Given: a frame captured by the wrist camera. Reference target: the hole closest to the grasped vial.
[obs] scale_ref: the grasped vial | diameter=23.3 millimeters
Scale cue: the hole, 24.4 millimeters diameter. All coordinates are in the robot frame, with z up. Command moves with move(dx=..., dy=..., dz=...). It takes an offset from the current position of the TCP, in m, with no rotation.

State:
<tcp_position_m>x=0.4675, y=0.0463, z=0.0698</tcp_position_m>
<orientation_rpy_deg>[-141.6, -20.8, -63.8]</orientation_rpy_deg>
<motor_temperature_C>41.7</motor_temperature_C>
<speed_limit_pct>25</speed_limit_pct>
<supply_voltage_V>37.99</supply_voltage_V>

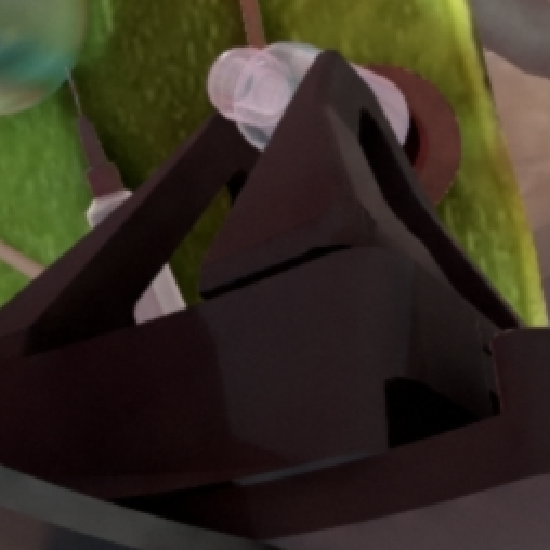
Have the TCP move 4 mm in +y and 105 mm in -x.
move(dx=-0.1050, dy=0.0040, dz=0.0000)
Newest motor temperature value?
41.7 C
